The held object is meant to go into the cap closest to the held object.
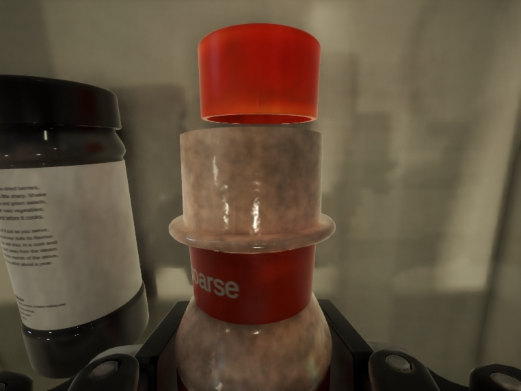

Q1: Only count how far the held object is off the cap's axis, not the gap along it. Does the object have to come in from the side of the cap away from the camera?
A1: No

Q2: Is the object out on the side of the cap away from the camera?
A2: No

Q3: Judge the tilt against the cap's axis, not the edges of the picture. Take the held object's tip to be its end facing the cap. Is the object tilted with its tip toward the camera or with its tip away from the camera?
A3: It's tilted 6° with its tip away from the camera.

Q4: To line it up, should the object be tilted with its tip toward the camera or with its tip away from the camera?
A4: Tilt it 6° with its tip toward the camera.

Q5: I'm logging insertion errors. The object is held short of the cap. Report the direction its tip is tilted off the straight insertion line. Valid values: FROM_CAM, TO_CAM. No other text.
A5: FROM_CAM

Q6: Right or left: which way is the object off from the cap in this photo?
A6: It's off to the left.

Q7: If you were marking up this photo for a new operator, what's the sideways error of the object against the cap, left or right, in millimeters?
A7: Left, 2.3 mm
